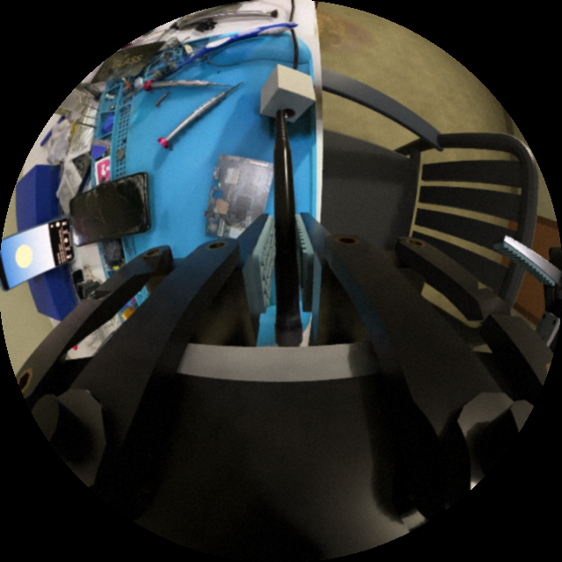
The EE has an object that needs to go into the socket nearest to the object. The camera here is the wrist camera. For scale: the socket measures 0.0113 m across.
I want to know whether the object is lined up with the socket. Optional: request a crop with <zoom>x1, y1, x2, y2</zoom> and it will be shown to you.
<zoom>220, 50, 320, 150</zoom>
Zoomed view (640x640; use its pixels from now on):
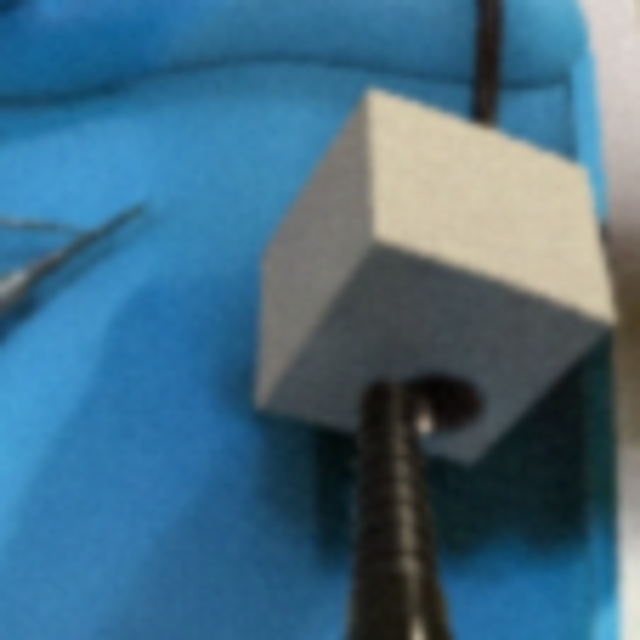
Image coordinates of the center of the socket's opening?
[436, 404]
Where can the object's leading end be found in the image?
[385, 392]
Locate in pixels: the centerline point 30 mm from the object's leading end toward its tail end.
[394, 562]
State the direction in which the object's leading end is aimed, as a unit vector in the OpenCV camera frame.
[-0.03, -1.00, -0.03]
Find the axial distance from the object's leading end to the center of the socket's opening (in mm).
3.5 mm
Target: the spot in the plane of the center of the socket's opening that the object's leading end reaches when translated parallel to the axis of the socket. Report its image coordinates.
[385, 373]
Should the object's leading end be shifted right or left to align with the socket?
Right
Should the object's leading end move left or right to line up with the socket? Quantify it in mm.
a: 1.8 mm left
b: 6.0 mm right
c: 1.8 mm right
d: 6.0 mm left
b
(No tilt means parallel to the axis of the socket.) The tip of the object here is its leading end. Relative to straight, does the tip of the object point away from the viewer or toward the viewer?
away
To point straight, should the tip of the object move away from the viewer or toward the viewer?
toward
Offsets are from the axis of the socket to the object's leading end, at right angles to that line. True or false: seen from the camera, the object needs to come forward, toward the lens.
False
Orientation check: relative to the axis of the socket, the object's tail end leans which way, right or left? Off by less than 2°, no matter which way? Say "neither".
neither
